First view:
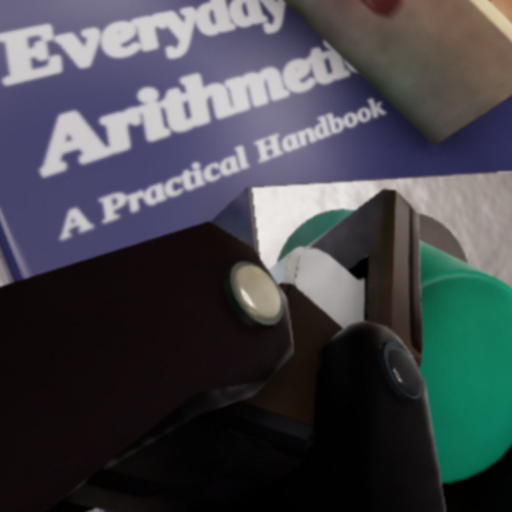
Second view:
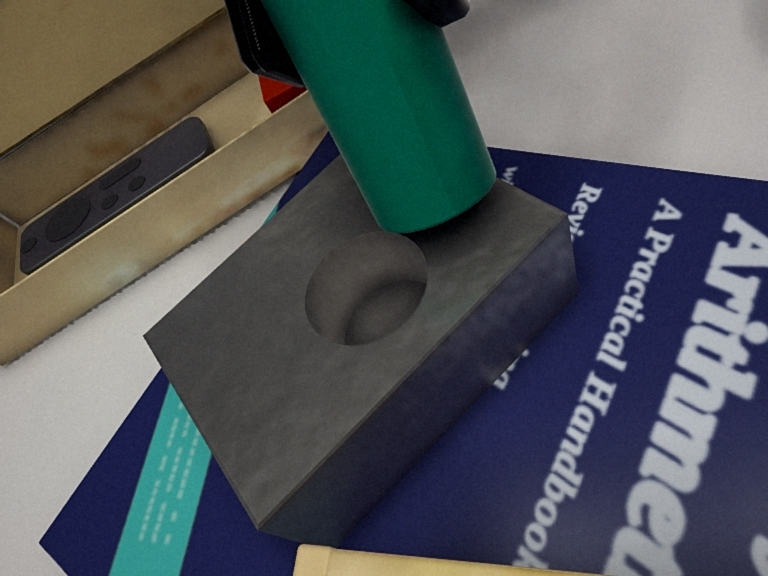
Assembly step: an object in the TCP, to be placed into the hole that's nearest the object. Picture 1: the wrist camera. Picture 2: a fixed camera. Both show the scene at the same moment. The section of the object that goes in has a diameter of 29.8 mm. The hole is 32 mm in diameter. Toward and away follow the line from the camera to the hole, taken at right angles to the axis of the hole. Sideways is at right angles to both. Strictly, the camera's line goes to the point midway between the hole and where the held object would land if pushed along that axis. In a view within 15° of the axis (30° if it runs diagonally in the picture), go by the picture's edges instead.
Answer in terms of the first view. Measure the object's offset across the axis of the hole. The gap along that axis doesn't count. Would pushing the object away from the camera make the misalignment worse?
No

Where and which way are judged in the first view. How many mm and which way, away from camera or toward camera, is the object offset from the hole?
24.9 mm toward the camera.

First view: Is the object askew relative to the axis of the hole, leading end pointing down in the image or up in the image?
up

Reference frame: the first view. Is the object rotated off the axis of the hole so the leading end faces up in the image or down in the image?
up

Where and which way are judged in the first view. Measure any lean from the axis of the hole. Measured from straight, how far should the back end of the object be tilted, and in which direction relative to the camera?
14°, away from the camera

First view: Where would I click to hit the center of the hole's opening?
(418, 274)

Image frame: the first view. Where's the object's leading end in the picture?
(338, 273)

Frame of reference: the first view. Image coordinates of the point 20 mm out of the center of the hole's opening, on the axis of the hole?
(462, 260)

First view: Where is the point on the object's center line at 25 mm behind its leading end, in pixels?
(373, 305)

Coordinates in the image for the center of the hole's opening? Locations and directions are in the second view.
(364, 284)

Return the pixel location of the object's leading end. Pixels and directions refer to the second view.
(435, 198)

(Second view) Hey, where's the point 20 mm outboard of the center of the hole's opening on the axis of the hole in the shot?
(327, 236)

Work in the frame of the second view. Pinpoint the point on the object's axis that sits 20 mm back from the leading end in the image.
(400, 119)

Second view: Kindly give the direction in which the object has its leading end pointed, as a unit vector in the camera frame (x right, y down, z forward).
[0.43, 0.77, 0.47]

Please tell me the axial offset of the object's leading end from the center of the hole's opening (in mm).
7.0

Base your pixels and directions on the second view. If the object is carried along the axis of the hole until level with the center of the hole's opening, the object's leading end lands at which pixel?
(444, 216)

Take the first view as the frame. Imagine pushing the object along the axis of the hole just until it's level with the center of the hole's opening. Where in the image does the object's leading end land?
(326, 278)
